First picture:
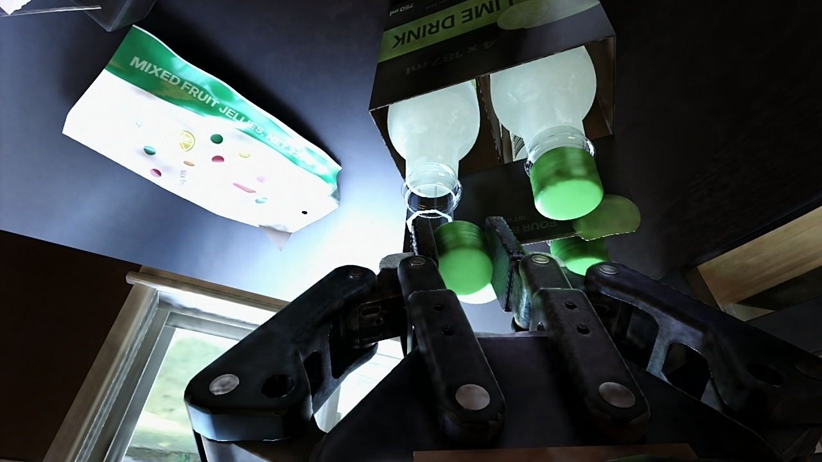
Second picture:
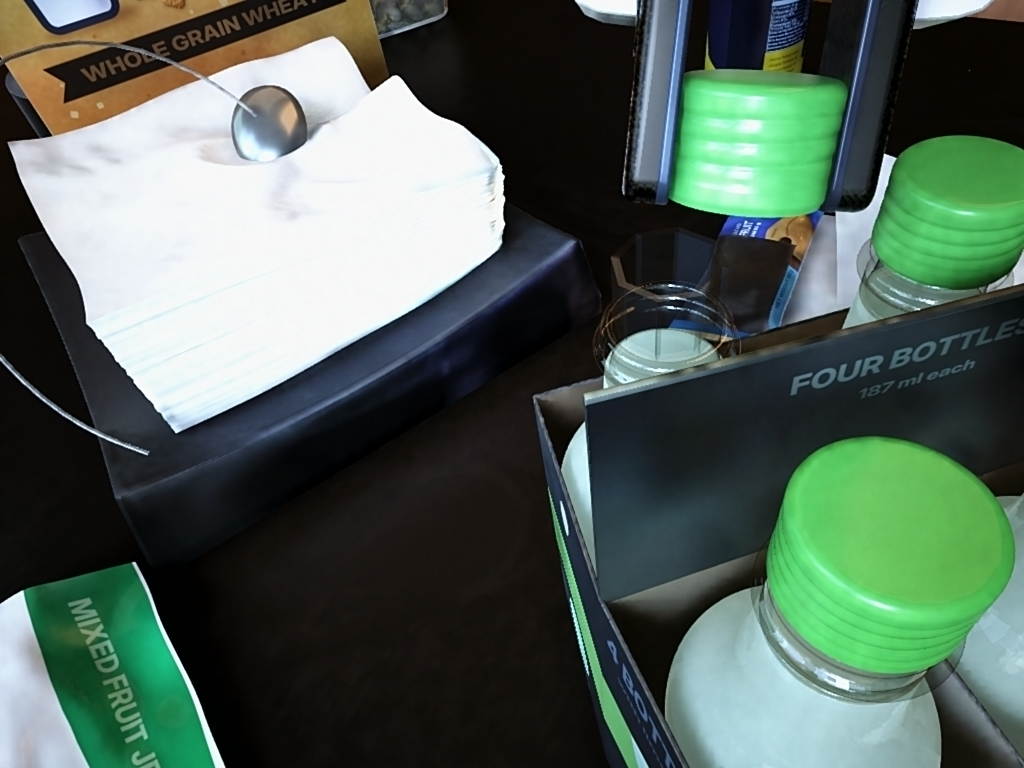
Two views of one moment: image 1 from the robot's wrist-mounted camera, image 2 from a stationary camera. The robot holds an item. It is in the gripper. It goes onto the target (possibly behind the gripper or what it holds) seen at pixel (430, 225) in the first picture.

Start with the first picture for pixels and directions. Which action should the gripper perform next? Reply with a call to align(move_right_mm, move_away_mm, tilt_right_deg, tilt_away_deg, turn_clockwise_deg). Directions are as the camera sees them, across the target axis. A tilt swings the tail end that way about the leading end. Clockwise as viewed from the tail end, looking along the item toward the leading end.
align(-10.8, 1.0, -6, 20, 0)
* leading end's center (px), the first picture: (456, 246)
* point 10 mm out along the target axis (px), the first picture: (429, 243)
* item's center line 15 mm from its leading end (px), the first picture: (461, 267)
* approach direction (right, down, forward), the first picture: [0.05, -0.78, 0.62]
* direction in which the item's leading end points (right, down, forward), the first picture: [-0.05, -0.52, 0.85]
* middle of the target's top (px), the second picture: (669, 262)
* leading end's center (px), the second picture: (740, 196)
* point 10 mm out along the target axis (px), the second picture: (671, 214)
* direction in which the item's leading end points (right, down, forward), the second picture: [-0.02, 0.88, 0.48]
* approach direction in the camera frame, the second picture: [0.12, 0.66, 0.74]
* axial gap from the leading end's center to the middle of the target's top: 12.0 mm
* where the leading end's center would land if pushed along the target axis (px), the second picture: (732, 255)
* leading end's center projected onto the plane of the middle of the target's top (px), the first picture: (455, 223)

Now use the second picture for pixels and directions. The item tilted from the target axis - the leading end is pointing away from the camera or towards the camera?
towards
